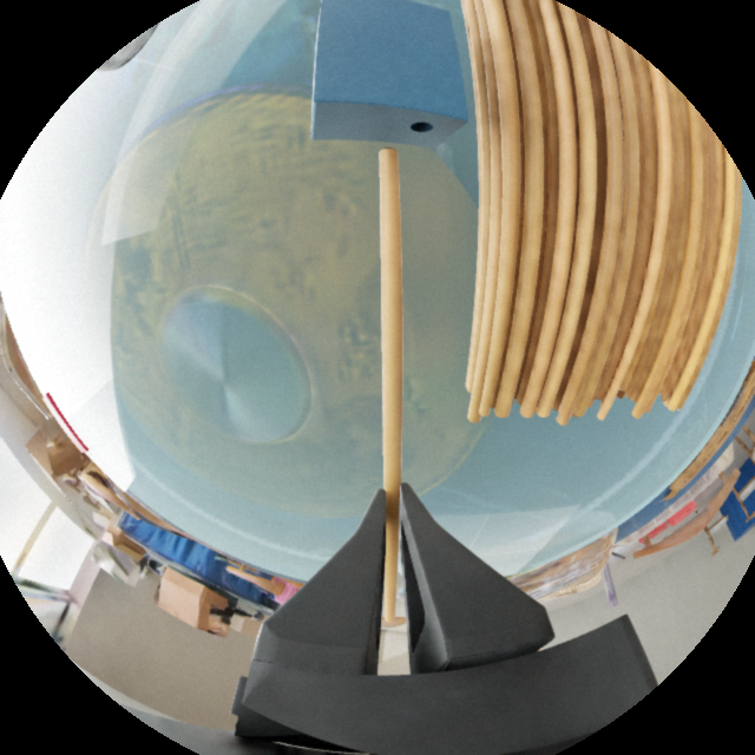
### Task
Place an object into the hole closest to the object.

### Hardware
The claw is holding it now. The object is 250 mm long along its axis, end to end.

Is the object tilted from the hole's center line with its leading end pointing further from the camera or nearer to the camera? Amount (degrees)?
0.2° nearer
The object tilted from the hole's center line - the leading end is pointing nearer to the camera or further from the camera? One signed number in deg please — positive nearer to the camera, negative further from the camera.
0.2
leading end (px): (388, 149)
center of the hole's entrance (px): (421, 127)
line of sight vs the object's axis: 65.5°
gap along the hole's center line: 0.83 cm
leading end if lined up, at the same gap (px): (423, 150)
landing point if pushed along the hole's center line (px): (387, 126)
